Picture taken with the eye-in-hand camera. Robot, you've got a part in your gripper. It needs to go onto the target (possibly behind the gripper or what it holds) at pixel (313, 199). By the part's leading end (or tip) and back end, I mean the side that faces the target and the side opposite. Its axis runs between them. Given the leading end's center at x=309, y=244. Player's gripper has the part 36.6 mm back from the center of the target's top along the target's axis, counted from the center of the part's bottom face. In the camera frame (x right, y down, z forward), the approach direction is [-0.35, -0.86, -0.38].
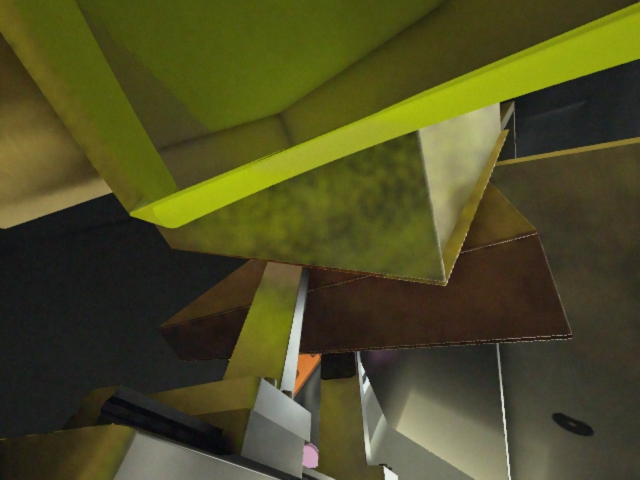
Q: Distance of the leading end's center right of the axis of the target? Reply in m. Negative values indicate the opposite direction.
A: -0.0186
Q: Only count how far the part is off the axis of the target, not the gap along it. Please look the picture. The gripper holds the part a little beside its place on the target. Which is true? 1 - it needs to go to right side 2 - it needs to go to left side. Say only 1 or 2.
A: 1
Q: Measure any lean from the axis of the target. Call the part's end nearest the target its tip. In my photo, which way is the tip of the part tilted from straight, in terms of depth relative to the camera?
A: Away from the camera
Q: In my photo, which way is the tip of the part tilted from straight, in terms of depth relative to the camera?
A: Away from the camera
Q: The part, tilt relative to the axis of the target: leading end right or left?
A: Left
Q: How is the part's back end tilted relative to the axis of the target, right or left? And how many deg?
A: Right, 6.6°
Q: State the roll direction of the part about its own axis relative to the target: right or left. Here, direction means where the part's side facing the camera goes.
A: Right
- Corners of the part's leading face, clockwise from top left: x=155, y=328, x=266, y=247, x=466, y=157, x=537, y=229
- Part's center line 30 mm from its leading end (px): x=324, y=272
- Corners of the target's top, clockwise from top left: x=171, y=249, x=290, y=183, x=509, y=130, x=447, y=288
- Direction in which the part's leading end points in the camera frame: [-0.48, -0.86, -0.19]
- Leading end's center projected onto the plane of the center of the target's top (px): x=292, y=207
